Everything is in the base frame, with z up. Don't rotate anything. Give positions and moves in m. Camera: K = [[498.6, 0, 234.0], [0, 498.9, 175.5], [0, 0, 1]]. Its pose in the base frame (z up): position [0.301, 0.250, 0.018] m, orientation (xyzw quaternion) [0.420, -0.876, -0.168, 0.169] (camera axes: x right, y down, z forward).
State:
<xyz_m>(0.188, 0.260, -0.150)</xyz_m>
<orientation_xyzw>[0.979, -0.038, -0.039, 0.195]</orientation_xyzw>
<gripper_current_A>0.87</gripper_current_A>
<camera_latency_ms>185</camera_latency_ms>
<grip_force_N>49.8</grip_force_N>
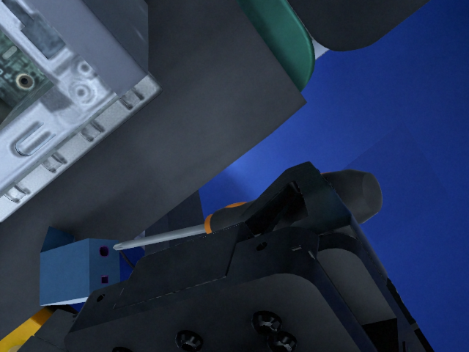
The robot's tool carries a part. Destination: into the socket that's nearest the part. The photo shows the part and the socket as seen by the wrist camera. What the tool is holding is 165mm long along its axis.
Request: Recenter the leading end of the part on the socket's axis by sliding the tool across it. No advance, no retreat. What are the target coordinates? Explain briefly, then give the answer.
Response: Now at (0.188, 0.260, -0.150)
Move by (-0.001, 0.000, 0.000)
x: 0.188 - 0.001 = 0.187
y: 0.260 + 0.000 = 0.260
z: -0.150 + 0.000 = -0.150
=> (0.187, 0.260, -0.150)
